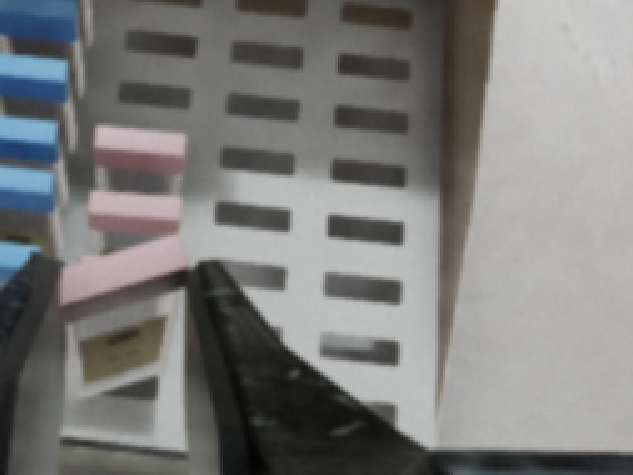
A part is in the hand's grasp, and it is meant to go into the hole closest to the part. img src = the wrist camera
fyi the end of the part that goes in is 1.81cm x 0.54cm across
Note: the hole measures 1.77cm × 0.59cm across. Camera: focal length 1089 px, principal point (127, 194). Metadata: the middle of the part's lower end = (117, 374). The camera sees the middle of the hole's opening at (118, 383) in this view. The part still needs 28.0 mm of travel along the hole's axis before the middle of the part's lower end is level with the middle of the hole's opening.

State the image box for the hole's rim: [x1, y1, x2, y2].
[77, 366, 158, 400]
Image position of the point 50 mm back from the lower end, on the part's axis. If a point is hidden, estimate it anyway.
(118, 312)
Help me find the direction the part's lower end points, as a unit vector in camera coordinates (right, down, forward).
[-0.01, 0.34, 0.94]
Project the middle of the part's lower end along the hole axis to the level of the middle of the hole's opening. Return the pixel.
(118, 398)
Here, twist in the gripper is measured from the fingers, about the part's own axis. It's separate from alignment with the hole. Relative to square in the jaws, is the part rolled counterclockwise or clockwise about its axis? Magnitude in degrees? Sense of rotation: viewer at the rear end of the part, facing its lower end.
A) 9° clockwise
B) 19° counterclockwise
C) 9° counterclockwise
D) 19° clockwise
B
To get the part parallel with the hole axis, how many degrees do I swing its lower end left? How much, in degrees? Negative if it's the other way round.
-1
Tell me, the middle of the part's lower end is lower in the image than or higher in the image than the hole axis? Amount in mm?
lower, 3.2 mm
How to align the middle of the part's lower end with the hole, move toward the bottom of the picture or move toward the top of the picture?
up
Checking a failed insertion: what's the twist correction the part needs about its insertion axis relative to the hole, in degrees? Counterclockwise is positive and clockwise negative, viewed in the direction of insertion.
-25°
